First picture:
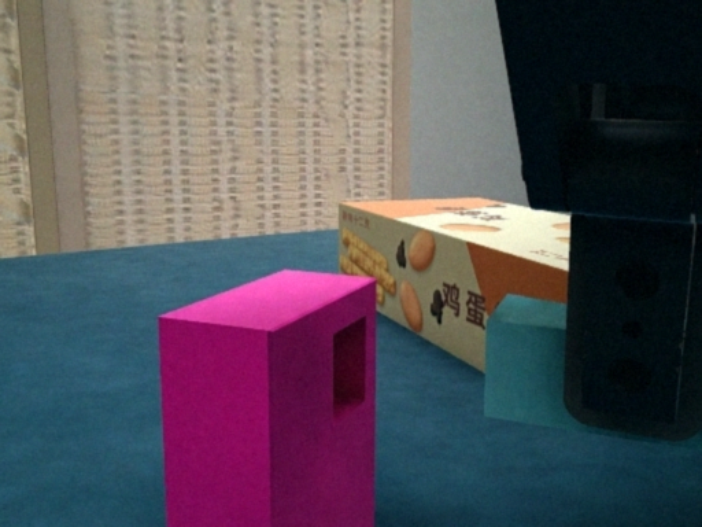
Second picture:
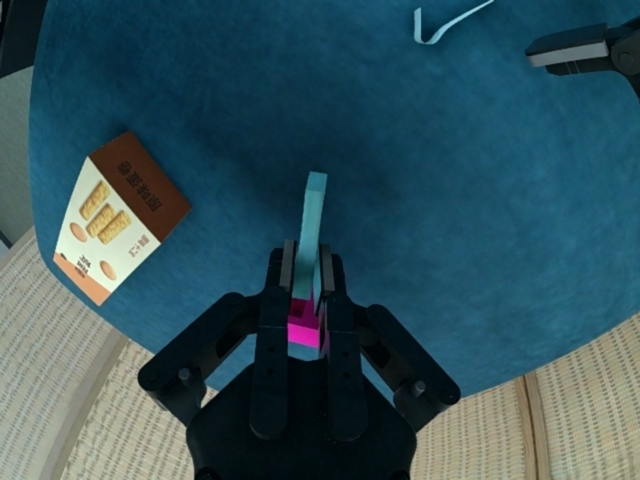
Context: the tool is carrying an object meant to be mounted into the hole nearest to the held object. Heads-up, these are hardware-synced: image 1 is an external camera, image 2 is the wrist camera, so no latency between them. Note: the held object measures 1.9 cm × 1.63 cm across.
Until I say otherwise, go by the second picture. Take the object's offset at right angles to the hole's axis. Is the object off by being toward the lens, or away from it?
Toward the lens, 9 mm.
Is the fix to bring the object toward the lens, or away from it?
Away from the lens, 9 mm.
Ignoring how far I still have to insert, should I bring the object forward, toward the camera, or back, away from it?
I should bring it back.
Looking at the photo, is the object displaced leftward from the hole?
No
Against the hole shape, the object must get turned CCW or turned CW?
CW
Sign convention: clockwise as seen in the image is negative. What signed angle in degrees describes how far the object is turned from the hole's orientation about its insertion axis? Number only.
5
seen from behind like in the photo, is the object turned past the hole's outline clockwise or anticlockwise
anticlockwise
